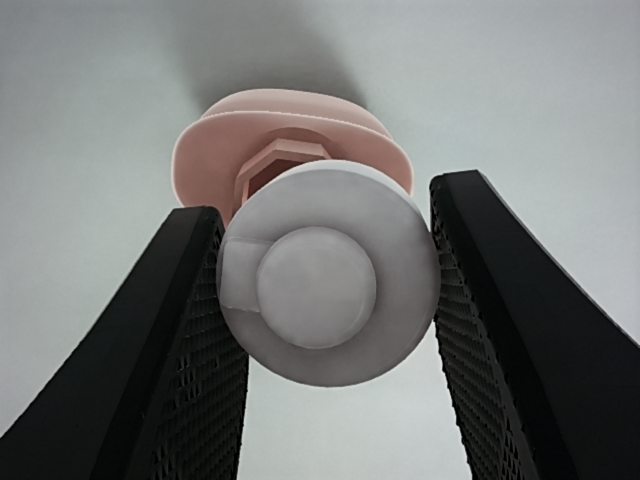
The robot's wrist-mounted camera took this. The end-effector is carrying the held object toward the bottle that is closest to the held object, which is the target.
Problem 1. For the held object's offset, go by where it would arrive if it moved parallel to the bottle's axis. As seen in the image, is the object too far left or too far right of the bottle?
Too far right
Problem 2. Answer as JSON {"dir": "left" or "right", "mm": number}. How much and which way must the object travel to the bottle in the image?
{"dir": "left", "mm": 5.8}
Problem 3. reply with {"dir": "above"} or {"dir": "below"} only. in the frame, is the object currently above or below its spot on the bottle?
{"dir": "below"}
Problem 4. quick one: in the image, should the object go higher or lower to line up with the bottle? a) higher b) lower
a
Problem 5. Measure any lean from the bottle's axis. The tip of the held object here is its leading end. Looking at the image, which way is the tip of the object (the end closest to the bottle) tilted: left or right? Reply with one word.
right
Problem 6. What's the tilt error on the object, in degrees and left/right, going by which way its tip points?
6° right
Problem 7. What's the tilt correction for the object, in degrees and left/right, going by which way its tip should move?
6° left
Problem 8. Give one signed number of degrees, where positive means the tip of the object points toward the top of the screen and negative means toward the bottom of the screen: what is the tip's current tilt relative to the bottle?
-5
